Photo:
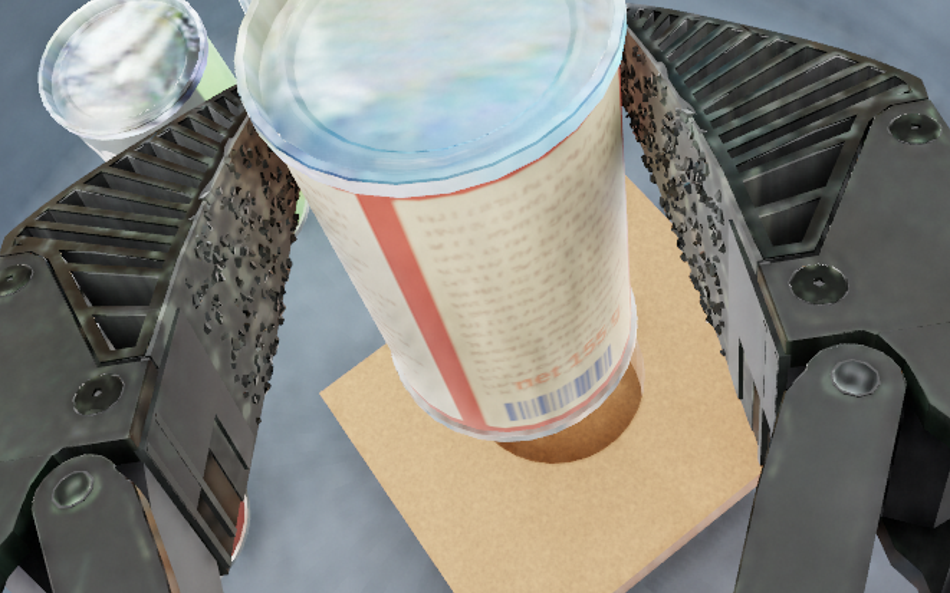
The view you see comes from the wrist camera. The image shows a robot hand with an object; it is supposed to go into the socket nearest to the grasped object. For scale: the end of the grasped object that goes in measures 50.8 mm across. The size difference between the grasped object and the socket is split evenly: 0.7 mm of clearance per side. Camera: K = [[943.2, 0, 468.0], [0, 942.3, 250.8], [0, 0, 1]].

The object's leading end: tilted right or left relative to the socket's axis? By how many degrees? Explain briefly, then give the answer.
Leading end at (512, 324)
50 mm back along its center line: (472, 186)
If it were straight, that would be at (478, 224)
The difference has a component of 6.4 px left
At about 6.2 px/mm, that's 6.4 / 6.2 = 1.0 mm
Its rear end leans asin(1.0 / 50) = 1° that way, so its leading end points right
=> Right, 1°
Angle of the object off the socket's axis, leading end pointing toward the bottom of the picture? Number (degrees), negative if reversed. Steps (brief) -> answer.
Leading end at (512, 324)
50 mm back along its center line: (472, 186)
If it were straight, that would be at (478, 224)
The difference has a component of 39.5 px toward the top of the picture
At about 5.62 px/mm, that's 39.5 / 5.62 = 7.0 mm
Its rear end leans asin(7.0 / 50) = 8° that way, so its leading end points toward the bottom of the picture
=> 8
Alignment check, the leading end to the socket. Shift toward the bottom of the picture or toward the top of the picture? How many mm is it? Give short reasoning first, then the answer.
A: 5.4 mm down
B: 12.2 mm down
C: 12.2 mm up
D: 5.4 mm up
Leading end at (512, 324), socket at (553, 372)
Gap along the axis ≈ 81.3 mm
Pushed straight in, it lands at (542, 414)
Its miss has a component of 41.6 px toward the bottom of the picture
Scale that way ≈ 3.41 px/mm
Offset = 41.6 / 3.41 = 12.2 mm
=> C
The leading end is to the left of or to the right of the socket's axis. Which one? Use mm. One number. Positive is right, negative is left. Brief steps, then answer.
Leading end at (512, 324), socket at (553, 372)
Gap along the axis ≈ 81.3 mm
Pushed straight in, it lands at (542, 414)
Its miss has a component of 12.2 px left
Scale that way ≈ 3.49 px/mm
Offset = 12.2 / 3.49 = 3.5 mm
=> -3.5
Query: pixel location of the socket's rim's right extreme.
(644, 368)
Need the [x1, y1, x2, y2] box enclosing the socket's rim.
[464, 288, 644, 463]
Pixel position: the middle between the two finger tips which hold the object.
(451, 51)
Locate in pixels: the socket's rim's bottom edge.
(556, 463)
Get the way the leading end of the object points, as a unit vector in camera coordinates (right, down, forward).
[0.17, 0.51, 0.84]
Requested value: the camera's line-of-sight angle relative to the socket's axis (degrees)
16°
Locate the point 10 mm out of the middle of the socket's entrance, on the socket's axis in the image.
(550, 363)
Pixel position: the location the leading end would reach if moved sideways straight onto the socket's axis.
(527, 268)
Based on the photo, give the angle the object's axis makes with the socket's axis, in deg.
8°
